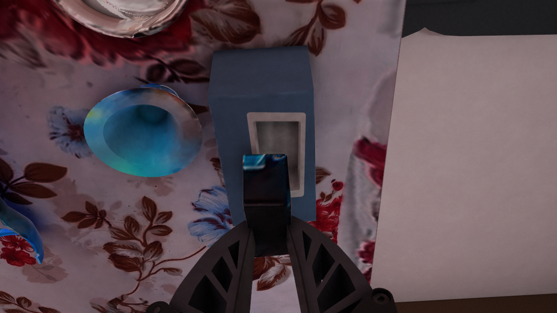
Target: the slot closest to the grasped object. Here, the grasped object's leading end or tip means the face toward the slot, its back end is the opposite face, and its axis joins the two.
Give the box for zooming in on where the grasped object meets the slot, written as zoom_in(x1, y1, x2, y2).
zoom_in(160, 90, 350, 280)
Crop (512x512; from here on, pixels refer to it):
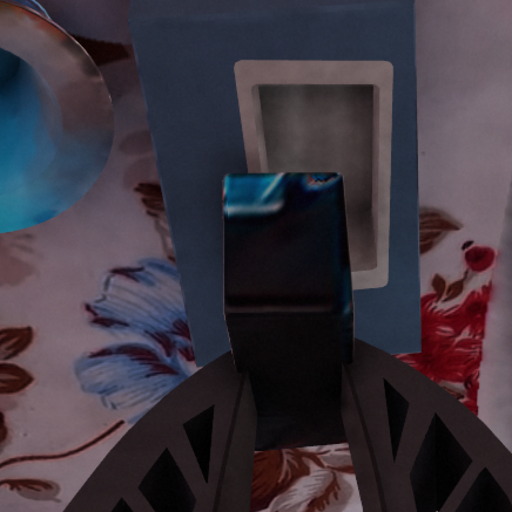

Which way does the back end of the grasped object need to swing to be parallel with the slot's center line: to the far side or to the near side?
near side

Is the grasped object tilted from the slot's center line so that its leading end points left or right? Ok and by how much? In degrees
left, 0.9°

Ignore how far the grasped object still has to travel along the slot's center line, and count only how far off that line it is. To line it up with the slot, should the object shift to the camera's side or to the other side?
the camera's side

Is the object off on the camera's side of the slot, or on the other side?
the other side

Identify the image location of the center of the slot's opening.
[323, 184]

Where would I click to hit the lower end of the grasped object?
[292, 248]

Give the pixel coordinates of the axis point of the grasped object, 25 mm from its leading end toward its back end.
[298, 380]

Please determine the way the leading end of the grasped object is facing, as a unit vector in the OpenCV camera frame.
[-0.05, -0.78, 0.62]

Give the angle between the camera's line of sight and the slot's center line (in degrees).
42.4°

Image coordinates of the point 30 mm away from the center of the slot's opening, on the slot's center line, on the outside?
[330, 314]

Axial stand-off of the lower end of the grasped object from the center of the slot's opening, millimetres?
13.2 mm

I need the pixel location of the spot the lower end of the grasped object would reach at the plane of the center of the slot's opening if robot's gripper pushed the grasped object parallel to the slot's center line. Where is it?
[291, 194]

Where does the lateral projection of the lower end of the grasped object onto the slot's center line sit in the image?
[326, 238]

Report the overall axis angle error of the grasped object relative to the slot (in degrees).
9.5°

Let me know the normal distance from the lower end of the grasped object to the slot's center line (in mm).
6.0 mm
